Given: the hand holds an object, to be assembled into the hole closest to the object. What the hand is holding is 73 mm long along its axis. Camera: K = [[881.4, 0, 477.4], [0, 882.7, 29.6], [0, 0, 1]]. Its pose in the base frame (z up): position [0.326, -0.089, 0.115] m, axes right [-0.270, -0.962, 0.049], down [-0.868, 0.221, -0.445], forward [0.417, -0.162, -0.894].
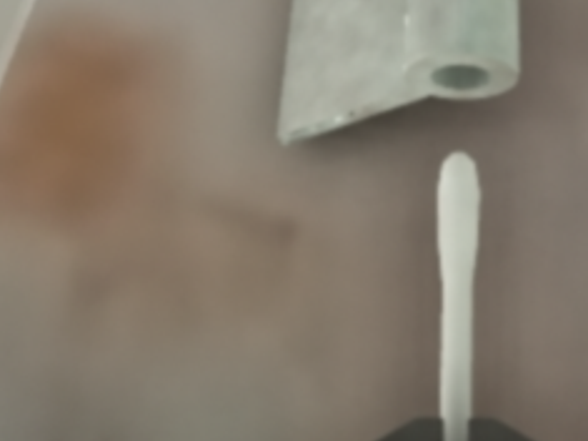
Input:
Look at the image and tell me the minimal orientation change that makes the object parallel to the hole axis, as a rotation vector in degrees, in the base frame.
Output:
[2, 7, -1]
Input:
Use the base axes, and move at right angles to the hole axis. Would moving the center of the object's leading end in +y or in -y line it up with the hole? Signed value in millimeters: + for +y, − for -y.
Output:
0
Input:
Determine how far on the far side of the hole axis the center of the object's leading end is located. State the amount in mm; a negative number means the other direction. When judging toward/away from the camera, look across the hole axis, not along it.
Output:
-3
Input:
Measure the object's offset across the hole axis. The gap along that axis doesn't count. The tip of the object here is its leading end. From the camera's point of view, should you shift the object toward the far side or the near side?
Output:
The far side
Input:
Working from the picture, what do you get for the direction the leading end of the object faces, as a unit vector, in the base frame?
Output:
[0.95, -0.27, 0.13]
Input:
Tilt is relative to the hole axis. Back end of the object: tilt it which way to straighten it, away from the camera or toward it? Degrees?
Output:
Toward the camera, 8°
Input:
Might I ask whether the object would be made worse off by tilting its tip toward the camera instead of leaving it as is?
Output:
Yes
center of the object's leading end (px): (459, 153)
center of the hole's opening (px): (461, 77)
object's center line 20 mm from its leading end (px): (456, 361)
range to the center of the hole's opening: 9.8 cm
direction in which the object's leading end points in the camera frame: [0.00, -0.95, 0.32]
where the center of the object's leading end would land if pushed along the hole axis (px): (460, 65)
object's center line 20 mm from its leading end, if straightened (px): (454, 360)
